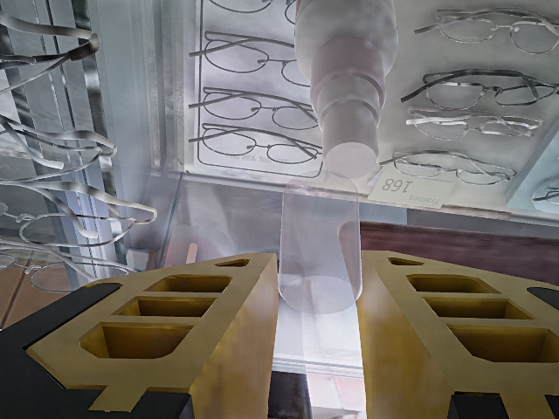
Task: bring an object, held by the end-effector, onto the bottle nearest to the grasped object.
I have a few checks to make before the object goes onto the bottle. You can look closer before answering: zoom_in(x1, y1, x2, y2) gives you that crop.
zoom_in(220, 80, 480, 340)
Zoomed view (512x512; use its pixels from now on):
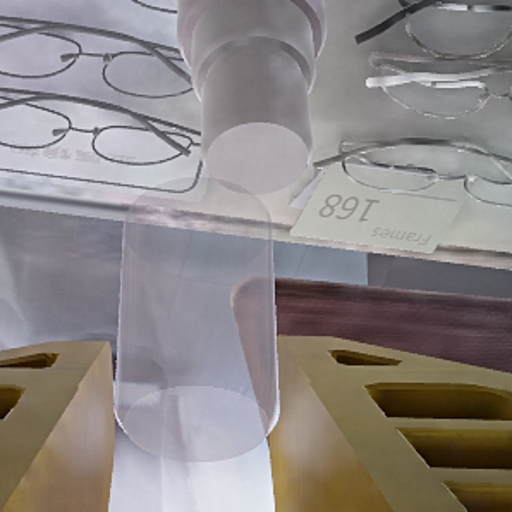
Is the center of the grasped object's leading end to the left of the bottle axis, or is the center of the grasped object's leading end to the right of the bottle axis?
Left
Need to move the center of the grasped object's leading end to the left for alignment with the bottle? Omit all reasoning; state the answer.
No
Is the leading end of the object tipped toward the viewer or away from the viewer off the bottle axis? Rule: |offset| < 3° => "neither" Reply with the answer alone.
neither
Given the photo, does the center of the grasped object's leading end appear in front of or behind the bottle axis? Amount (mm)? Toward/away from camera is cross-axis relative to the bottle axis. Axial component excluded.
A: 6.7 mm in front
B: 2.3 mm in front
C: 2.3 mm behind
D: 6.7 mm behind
C
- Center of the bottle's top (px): (256, 159)
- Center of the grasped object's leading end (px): (197, 229)
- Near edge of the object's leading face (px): (194, 177)
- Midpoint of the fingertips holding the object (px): (197, 399)
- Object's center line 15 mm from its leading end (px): (196, 339)
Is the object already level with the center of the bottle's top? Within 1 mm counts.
No
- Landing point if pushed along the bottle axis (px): (197, 175)
